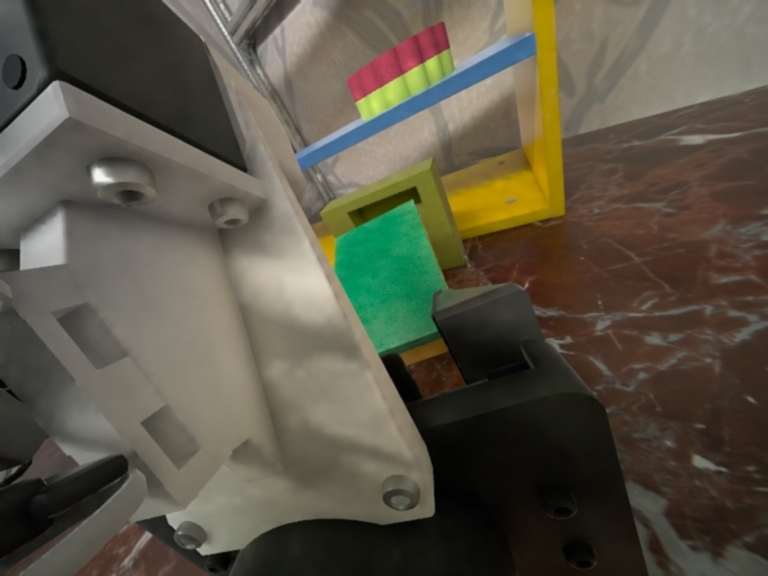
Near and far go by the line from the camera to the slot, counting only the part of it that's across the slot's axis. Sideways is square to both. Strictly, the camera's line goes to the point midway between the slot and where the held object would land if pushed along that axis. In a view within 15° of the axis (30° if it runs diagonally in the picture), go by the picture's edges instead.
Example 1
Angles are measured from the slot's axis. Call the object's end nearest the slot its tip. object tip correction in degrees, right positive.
19
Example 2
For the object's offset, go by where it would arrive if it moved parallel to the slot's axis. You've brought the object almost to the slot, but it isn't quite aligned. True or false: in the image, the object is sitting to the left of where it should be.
False
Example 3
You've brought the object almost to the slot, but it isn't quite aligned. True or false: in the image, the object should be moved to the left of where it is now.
True
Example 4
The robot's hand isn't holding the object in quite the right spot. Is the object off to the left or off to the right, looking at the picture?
It's off to the right.
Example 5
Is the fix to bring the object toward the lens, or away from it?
Away from the lens, 1.6 mm.
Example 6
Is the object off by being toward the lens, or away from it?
Toward the lens, 1.6 mm.
